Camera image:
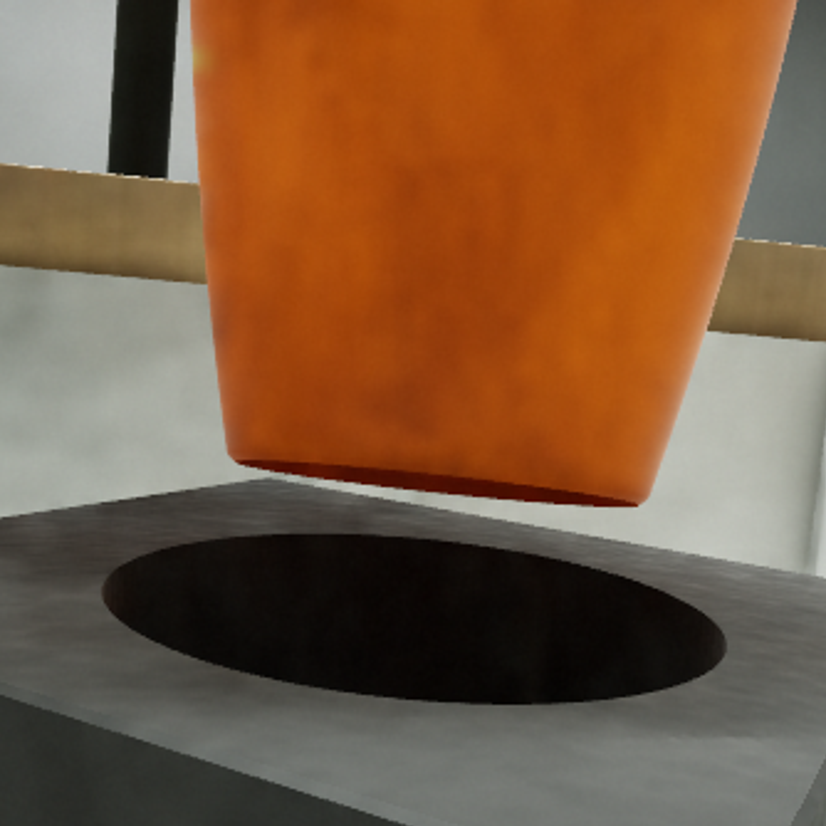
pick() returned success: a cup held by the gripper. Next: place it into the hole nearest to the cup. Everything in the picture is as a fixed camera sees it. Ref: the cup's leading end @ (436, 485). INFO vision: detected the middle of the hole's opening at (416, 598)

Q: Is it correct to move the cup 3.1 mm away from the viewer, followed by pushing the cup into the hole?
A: Not yet. That move goes the wrong way. Swing the cup's back end 11 degrees toward the viewer, pivoting on its lower end. Move the cup 3.1 mm toward the viewer. Then guide it straight in.
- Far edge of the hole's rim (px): (422, 538)
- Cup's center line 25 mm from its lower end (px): (457, 283)
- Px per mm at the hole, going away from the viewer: 2.1
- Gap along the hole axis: 13.3 mm
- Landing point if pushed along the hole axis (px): (426, 592)
